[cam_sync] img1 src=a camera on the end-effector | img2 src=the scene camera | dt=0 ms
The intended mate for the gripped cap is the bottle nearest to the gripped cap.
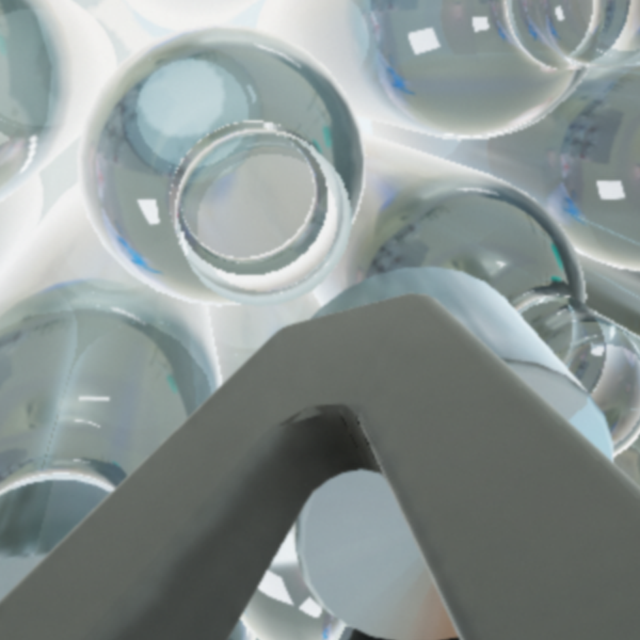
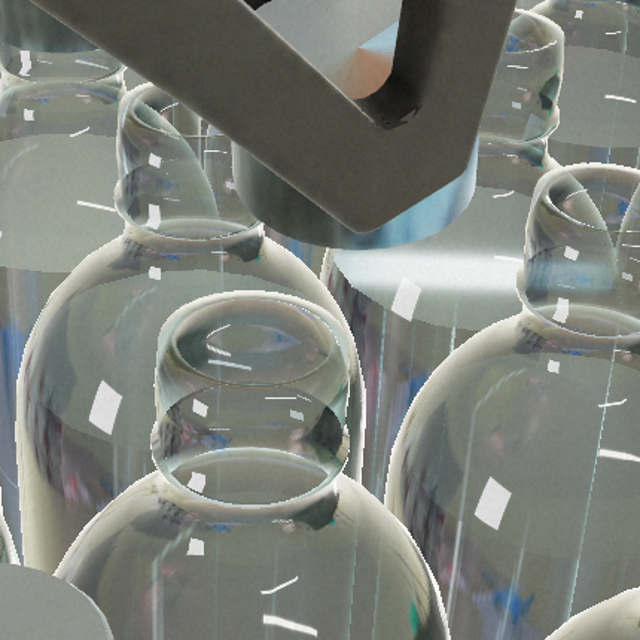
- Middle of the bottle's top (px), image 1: (269, 223)
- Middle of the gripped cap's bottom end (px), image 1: (407, 387)
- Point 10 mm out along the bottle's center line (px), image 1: (281, 241)
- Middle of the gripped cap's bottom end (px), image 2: (355, 173)
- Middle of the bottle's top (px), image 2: (253, 340)
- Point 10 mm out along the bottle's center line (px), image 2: (255, 274)
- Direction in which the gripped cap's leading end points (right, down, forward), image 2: [-0.08, 0.74, 0.66]
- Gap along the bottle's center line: 0.030 m
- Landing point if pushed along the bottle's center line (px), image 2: (341, 387)
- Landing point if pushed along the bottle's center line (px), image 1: (335, 293)

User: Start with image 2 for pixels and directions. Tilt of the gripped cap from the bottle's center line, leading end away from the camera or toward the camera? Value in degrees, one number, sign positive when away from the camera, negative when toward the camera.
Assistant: +9

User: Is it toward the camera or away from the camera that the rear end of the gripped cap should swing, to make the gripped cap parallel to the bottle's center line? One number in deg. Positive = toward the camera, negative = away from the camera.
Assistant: -9

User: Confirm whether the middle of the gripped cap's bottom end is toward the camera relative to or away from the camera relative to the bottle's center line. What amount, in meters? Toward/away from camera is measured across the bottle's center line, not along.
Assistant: 0.010 m toward

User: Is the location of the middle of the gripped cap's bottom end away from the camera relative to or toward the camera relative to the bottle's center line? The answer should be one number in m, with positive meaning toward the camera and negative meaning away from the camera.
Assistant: +0.010

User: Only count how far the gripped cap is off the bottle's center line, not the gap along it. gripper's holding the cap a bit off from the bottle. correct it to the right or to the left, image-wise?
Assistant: to the left

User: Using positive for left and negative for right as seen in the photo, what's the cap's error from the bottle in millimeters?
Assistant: -11 mm

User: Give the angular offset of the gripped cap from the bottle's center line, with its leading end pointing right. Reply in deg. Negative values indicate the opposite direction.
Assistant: +2

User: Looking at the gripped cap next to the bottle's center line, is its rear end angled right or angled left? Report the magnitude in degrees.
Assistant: 2° left

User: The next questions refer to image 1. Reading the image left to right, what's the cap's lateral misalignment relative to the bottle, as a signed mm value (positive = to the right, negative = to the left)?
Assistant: +10 mm
